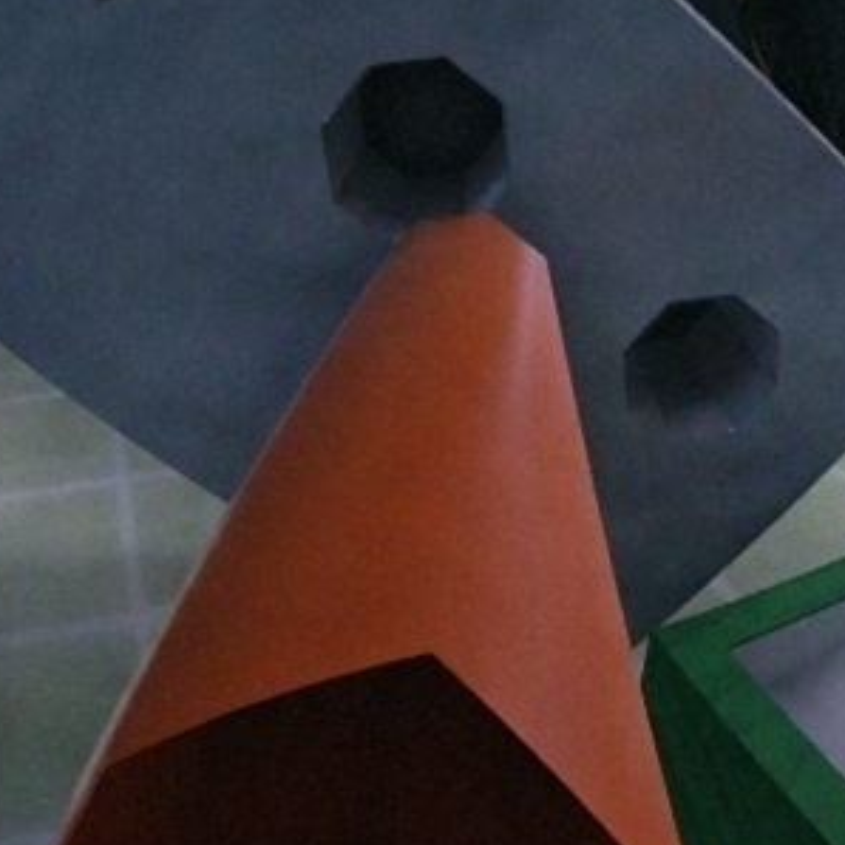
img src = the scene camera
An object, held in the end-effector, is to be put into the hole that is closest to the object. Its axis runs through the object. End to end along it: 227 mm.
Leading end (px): (463, 301)
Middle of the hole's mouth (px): (416, 153)
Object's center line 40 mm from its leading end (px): (419, 542)
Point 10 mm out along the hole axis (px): (408, 180)
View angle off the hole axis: 14 degrees
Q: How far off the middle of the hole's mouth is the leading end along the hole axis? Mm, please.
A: Can't tell exactly from nearly end-on: roughly 1 to 12 mm. A look from the side would help.
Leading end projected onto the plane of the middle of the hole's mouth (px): (463, 264)
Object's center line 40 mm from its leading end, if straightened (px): (469, 632)
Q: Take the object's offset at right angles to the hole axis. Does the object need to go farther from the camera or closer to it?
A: Closer to the camera, by 11 mm.
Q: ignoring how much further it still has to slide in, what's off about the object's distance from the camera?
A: it's too far
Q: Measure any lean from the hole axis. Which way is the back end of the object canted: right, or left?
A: It's canted left.
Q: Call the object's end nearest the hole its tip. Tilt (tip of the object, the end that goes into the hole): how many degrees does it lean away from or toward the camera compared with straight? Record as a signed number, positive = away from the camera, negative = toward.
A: 8°
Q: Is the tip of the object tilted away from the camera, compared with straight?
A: Yes
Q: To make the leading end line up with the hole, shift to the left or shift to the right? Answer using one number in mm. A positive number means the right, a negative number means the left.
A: -6
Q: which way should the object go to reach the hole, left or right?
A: left
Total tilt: 9 degrees
